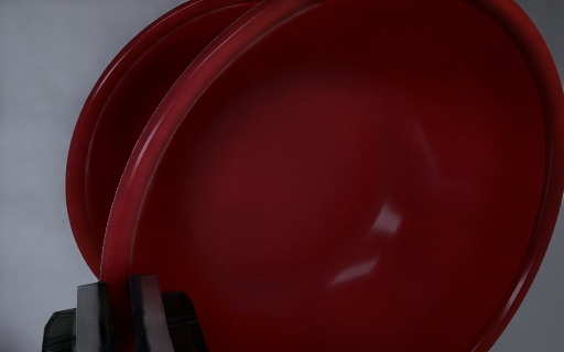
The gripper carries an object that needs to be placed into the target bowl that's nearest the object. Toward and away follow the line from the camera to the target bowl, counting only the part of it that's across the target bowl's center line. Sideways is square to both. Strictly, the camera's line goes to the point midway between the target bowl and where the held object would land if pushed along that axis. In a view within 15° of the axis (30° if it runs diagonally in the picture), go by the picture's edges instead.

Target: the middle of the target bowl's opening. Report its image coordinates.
[264, 178]
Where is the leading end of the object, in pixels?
[289, 182]
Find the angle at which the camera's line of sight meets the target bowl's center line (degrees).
34
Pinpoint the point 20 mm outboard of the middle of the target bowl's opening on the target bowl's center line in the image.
[283, 197]
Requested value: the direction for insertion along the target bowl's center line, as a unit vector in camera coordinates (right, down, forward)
[-0.42, -0.40, 0.82]
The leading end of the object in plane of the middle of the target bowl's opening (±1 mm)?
No
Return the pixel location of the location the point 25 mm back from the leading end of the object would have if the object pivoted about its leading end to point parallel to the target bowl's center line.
[320, 212]
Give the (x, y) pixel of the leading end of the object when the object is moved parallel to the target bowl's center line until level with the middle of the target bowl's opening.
[259, 153]
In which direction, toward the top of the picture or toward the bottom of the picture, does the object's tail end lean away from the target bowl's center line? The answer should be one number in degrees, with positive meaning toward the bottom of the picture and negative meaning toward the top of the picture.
-5
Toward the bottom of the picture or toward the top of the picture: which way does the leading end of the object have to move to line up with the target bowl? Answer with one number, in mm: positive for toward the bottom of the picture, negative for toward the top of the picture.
+6.0
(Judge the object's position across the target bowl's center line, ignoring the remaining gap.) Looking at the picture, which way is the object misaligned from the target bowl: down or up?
Up
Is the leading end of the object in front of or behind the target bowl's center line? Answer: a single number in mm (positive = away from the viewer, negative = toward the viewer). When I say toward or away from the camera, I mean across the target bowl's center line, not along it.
-10.8
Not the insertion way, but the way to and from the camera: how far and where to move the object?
10.8 mm farther from the camera
